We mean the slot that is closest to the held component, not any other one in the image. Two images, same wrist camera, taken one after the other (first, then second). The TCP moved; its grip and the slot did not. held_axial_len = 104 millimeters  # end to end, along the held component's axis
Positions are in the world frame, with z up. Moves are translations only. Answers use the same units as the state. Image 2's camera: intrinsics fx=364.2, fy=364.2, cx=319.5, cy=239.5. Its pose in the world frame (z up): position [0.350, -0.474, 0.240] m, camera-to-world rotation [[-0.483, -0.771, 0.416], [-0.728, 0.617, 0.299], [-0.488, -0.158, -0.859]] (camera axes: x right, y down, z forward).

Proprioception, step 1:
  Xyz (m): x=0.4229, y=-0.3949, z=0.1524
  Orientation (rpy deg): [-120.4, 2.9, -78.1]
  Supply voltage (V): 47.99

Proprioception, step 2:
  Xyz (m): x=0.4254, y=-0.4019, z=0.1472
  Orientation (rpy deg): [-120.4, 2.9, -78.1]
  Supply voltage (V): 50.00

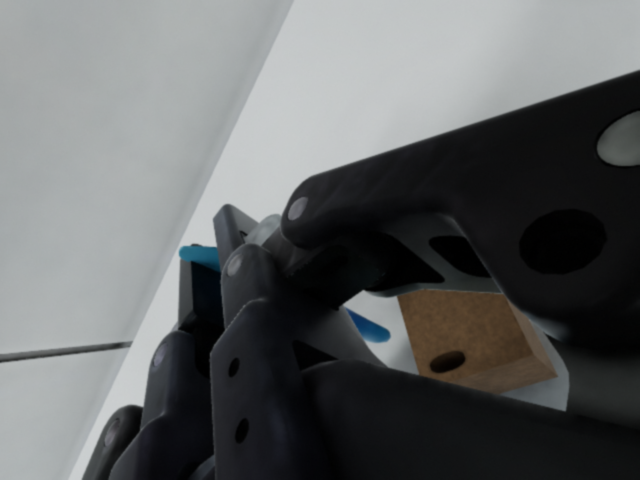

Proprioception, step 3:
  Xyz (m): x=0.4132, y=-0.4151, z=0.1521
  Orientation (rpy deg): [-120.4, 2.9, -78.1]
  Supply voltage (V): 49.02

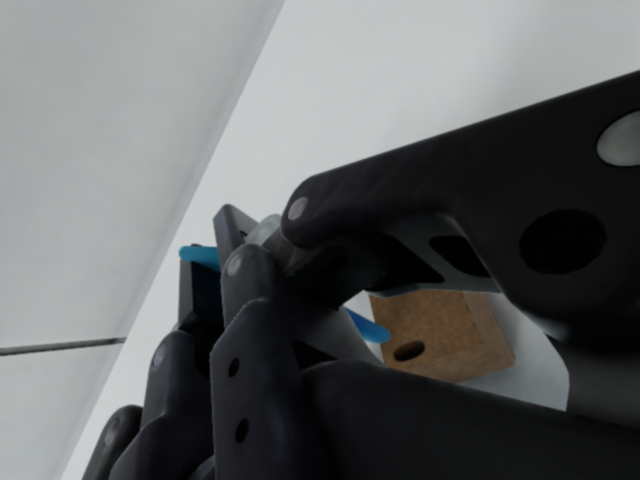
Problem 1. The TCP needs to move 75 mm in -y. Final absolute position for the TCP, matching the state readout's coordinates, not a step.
x=0.4132, y=-0.4901, z=0.1521

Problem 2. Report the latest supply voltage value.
49.02 V

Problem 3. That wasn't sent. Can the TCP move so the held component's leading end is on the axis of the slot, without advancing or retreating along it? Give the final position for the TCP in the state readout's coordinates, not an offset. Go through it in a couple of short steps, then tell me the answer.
Now at x=0.4132, y=-0.4151, z=0.1521
Move by x=-0.0049, y=-0.0037, z=0.0019
x: 0.4132 - 0.0049 = 0.4083
y: -0.4151 - 0.0037 = -0.4188
z: 0.1521 + 0.0019 = 0.1540
Final answer: x=0.4083, y=-0.4188, z=0.1540

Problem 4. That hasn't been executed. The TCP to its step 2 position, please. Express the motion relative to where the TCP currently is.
x=0.0122, y=0.0132, z=-0.0049
